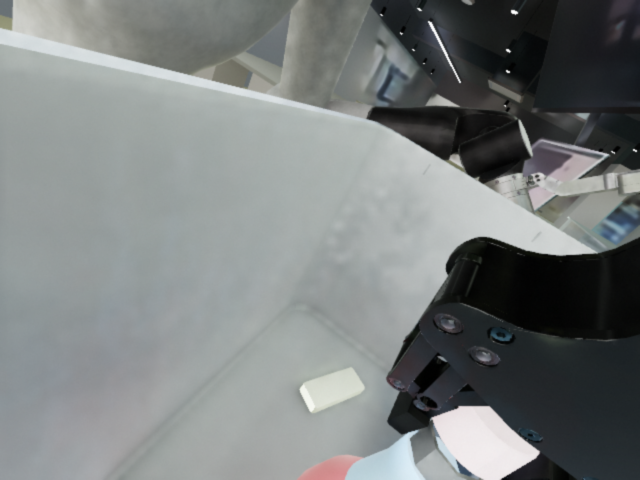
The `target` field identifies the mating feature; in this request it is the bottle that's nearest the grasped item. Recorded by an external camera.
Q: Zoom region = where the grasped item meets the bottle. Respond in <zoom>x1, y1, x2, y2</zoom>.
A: <zoom>390, 340, 530, 480</zoom>
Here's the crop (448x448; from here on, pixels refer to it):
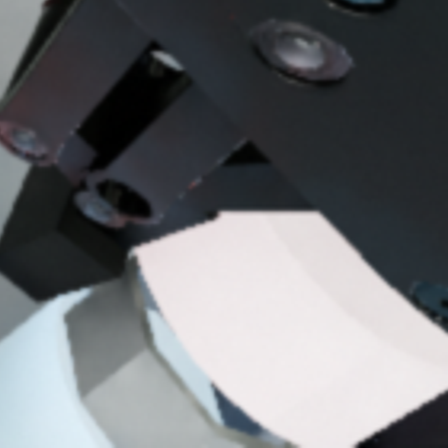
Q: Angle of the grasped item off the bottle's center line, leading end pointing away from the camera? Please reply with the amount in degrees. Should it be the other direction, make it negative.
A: 0
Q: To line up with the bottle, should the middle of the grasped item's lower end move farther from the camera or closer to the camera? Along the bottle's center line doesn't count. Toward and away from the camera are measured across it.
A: Farther
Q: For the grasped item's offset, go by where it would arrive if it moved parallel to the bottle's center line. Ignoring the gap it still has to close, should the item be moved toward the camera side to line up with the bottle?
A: No
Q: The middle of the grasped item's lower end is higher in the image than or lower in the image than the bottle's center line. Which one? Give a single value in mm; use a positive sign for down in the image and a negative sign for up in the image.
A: -1.8
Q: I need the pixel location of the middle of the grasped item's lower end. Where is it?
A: (245, 290)
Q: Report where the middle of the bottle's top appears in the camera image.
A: (218, 336)
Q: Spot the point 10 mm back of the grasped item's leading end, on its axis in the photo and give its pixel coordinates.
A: (308, 243)
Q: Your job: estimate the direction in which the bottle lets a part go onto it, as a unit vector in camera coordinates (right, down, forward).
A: [-0.45, 0.77, 0.44]
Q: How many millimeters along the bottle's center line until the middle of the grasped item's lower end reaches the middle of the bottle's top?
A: 9.1 mm
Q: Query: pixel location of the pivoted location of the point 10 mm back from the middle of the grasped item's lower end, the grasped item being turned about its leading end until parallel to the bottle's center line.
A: (308, 242)
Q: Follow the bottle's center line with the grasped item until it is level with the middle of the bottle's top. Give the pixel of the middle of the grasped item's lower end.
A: (193, 330)
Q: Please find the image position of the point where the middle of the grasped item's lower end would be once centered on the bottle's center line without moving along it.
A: (271, 296)
